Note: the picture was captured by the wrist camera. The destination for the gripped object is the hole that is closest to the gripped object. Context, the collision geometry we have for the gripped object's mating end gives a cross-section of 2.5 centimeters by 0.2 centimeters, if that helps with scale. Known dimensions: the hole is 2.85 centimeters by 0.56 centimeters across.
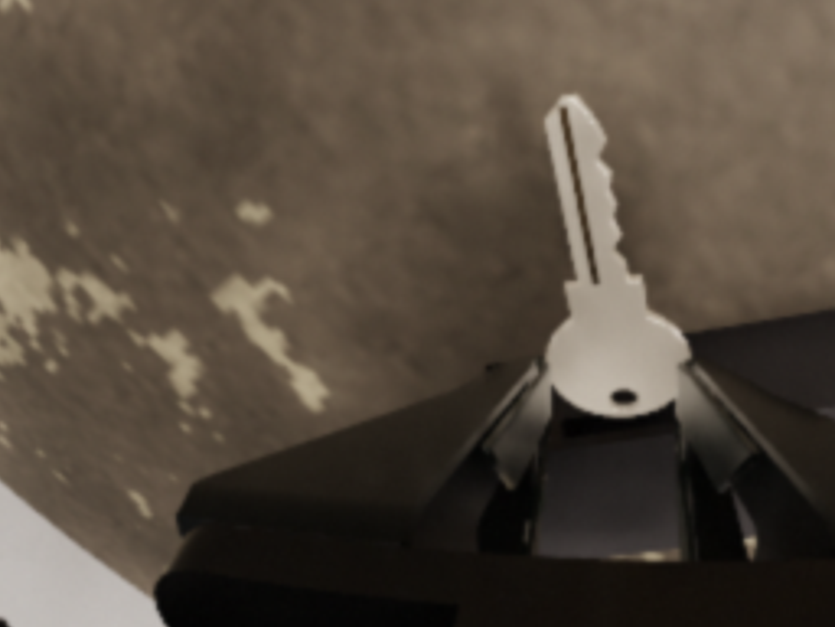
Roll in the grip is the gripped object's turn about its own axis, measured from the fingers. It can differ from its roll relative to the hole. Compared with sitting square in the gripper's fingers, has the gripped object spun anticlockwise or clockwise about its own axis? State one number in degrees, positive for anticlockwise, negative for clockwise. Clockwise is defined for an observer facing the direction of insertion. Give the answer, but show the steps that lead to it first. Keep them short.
Across its leading end, its midline runs from (596, 416) to (660, 411)
Square in the fingers, that would run from (596, 417) to (660, 411)
So it's rolled about 1° clockwise
Answer: -1
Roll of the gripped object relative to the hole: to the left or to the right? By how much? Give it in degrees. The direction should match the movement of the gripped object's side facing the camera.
3° left
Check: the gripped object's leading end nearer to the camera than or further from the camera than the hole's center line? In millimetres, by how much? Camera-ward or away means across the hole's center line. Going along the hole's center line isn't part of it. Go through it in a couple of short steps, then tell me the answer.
Leading end at (628, 414), hole at (630, 419)
Gap along the axis ≈ 8.2 mm
Pushed straight in, it lands at (635, 444)
Its miss has a component of 26.4 px nearer to the camera
Scale that way ≈ 3.58 px/mm
Offset = 26.4 / 3.58 = 7.4 mm
Answer: 7.4 mm nearer
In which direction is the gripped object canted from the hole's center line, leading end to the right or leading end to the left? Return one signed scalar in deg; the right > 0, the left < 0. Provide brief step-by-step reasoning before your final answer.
Leading end at (628, 414)
50 mm back along its center line: (580, 170)
If it were straight, that would be at (563, 165)
The difference has a component of 15.1 px to the right
At about 6.98 px/mm, that's 15.1 / 6.98 = 2.2 mm
Its rear end leans asin(2.2 / 50) = 3° that way, so its leading end points to the left
Answer: -3
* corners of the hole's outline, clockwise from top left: (561, 419), (700, 398), (703, 417), (559, 439)
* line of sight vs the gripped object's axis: 44°
